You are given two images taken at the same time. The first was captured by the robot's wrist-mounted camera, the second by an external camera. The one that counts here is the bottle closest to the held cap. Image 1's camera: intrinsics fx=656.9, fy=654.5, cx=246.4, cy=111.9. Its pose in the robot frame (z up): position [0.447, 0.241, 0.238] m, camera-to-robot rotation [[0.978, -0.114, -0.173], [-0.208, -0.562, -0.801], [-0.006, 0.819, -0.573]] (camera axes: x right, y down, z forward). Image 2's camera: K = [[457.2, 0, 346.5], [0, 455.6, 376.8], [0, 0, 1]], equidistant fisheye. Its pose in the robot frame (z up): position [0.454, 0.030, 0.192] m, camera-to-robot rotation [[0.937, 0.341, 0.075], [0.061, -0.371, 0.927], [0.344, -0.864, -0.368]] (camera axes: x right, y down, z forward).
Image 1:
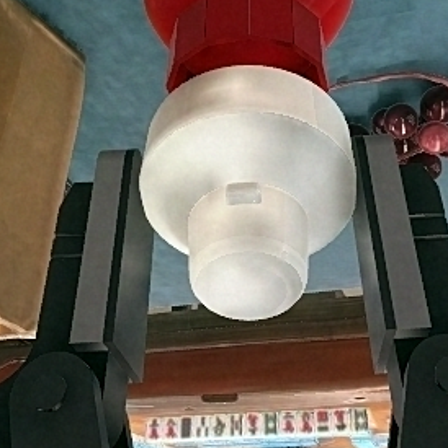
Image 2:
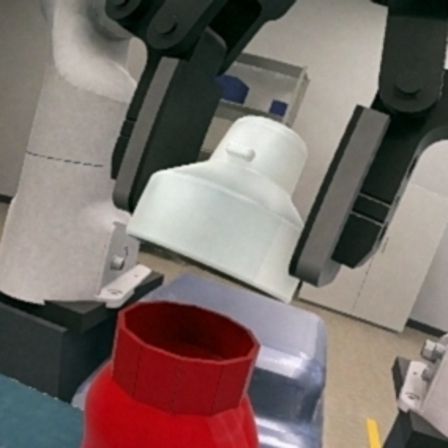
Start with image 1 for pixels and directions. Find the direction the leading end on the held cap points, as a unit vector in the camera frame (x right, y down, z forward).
[0.00, -0.60, 0.80]
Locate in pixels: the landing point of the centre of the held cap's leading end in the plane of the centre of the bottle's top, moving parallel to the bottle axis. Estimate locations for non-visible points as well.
(249, 89)
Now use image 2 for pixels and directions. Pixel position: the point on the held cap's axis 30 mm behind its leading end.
(262, 154)
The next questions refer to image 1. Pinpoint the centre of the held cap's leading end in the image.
(248, 148)
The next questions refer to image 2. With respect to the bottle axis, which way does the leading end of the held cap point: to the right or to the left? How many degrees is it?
Left, 9°
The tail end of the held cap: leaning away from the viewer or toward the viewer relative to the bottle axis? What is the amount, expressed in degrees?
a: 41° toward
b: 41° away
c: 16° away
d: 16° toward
c
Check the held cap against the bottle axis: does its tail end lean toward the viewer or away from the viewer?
Away
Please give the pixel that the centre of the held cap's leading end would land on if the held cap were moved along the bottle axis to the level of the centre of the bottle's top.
(190, 329)
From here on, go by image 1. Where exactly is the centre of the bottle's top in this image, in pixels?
(247, 89)
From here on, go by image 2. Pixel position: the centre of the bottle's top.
(189, 328)
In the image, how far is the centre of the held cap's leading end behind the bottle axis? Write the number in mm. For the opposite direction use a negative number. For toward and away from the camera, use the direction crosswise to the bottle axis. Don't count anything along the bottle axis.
0
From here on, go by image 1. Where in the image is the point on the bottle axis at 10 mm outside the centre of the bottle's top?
(246, 126)
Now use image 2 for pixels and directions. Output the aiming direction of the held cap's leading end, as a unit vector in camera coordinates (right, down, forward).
[-0.41, 0.91, 0.06]
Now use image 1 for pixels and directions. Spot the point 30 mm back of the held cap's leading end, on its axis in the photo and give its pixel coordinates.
(248, 261)
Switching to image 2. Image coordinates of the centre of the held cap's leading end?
(206, 268)
